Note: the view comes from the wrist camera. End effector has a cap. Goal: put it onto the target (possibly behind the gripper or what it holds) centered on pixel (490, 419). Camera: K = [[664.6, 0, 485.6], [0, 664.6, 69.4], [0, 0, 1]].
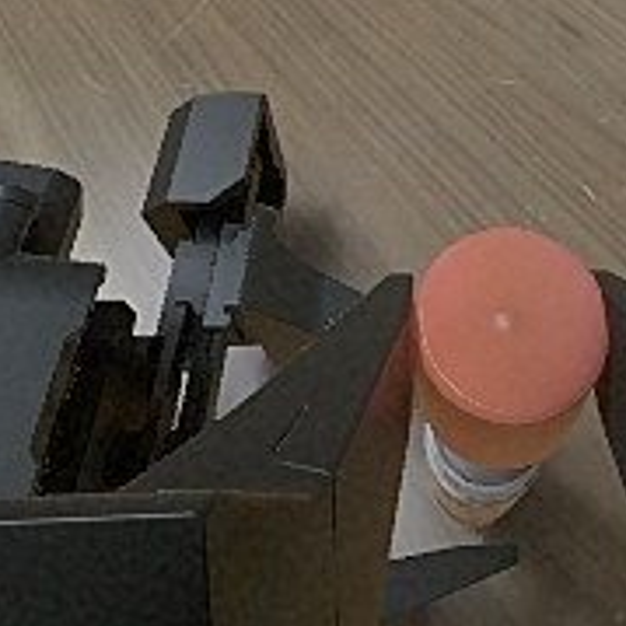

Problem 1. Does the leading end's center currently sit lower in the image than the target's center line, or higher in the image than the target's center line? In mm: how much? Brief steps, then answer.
Leading end at (499, 373), target at (490, 419)
Gap along the axis ≈ 30.1 mm
Pushed straight on, it lands at (490, 409)
Its miss has a component of 9.5 px toward the top of the picture
Scale that way ≈ 5.6 px/mm
Offset = 9.5 / 5.6 = 1.7 mm
=> Higher, 1.7 mm
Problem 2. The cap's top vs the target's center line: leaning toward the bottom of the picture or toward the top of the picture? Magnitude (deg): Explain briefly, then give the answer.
Leading end at (499, 373)
20 mm back along its center line: (509, 327)
If it were straight, that would be at (508, 339)
The difference has a component of 12.4 px toward the top of the picture
At about 7.42 px/mm, that's 12.4 / 7.42 = 1.7 mm
Its top leans asin(1.7 / 20) = 5° that way, so its leading end points toward the bottom of the picture
=> Up, 5 degrees
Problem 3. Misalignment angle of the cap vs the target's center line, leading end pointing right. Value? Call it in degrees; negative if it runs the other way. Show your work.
Leading end at (499, 373)
20 mm back along its center line: (509, 327)
If it were straight, that would be at (508, 339)
The difference has a component of 0.8 px right
At about 7.14 px/mm, that's 0.8 / 7.14 = 0.1 mm
Its top leans asin(0.1 / 20) = 0° that way
=> 0
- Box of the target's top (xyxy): [428, 353, 552, 492]
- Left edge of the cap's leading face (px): (415, 372)
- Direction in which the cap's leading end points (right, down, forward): [-0.05, 0.67, 0.74]
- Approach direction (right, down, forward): [-0.05, 0.60, 0.80]
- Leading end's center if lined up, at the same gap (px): (499, 385)
